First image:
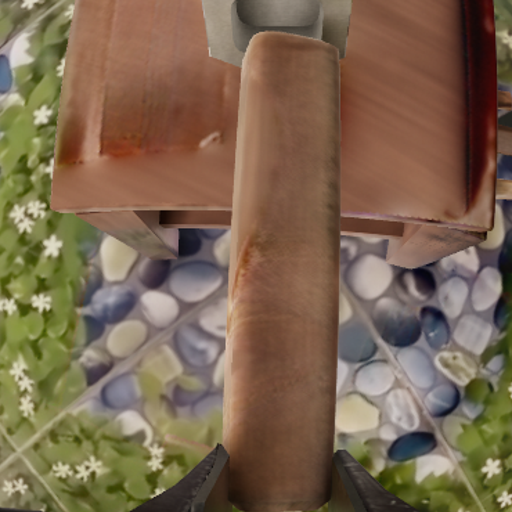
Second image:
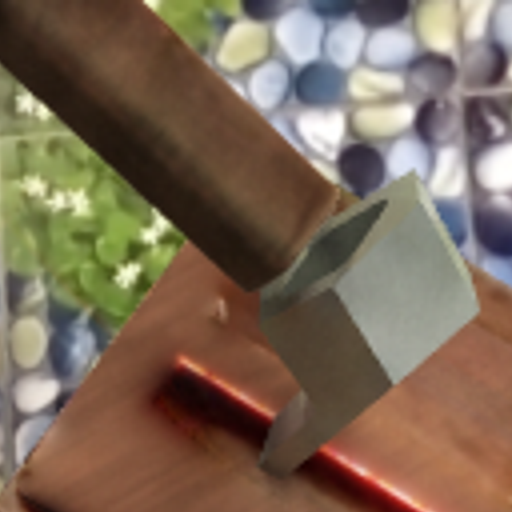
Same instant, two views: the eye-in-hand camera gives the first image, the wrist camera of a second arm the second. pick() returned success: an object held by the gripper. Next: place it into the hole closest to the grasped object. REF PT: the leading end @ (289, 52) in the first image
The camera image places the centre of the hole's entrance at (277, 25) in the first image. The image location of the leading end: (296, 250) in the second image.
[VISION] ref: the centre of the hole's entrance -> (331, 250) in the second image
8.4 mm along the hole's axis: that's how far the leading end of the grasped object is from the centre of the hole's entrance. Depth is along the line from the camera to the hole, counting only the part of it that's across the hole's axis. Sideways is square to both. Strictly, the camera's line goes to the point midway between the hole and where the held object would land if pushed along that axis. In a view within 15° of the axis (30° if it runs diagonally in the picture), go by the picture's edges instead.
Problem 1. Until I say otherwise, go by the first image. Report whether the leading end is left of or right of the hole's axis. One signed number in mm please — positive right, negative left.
4

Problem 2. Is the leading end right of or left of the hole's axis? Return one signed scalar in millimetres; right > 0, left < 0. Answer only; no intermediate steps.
4

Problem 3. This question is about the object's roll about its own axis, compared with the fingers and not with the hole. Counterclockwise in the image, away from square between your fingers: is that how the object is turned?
No

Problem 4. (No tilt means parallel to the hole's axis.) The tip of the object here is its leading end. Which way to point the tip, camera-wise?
Away from the camera.

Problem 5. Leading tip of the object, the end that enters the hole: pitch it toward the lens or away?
Away

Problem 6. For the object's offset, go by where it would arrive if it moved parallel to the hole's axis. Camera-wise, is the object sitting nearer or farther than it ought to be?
farther

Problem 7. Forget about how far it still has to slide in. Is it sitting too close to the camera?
No

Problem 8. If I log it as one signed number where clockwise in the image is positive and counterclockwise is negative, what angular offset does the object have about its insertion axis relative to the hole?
16°

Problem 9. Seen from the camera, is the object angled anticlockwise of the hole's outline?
No
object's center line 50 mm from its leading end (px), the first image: (286, 177)
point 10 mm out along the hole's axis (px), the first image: (276, 41)
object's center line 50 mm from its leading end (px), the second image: (194, 152)
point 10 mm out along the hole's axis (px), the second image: (317, 227)
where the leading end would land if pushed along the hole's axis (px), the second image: (308, 269)
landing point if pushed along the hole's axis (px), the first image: (289, 39)
